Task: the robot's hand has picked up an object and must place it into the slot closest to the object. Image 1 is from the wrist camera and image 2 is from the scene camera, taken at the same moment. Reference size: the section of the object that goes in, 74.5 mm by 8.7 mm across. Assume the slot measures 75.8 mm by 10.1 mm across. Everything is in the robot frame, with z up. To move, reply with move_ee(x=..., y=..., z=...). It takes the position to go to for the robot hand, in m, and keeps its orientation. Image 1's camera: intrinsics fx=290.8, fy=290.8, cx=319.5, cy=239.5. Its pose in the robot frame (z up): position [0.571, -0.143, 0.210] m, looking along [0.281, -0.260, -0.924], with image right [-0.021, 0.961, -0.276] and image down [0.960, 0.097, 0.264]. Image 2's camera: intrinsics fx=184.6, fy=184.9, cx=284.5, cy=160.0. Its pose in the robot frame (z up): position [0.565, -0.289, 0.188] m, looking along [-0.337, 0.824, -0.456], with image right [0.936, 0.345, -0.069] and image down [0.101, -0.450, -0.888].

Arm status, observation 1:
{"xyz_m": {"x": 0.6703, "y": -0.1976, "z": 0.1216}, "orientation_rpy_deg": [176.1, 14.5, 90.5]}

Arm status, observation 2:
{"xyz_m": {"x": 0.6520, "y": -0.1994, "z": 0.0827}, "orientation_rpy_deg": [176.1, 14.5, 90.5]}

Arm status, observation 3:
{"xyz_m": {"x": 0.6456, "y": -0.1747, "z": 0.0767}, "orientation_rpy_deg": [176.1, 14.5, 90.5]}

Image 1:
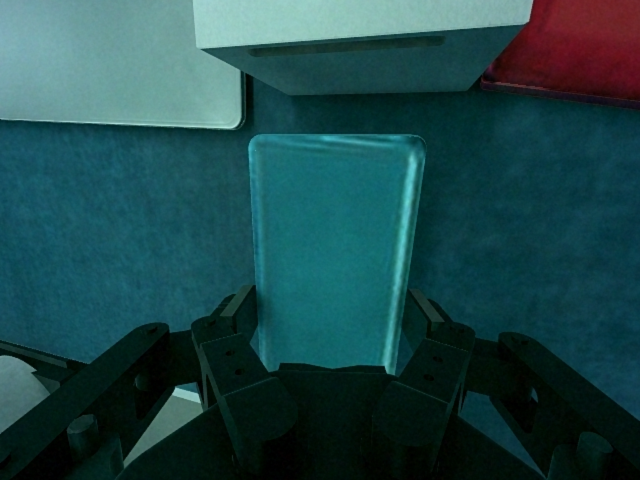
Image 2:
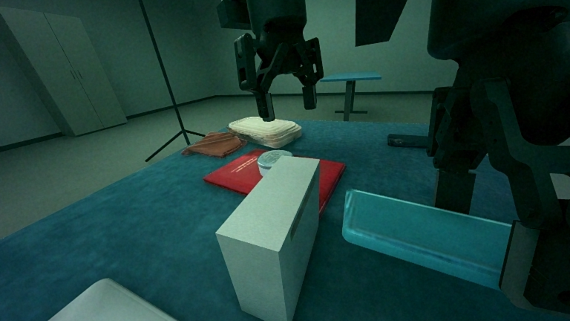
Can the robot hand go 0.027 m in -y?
move_ee(x=0.6456, y=-0.2017, z=0.0767)
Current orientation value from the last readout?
[176.1, 14.5, 90.5]
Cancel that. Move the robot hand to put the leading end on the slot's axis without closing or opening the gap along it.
move_ee(x=0.6456, y=-0.1748, z=0.0769)
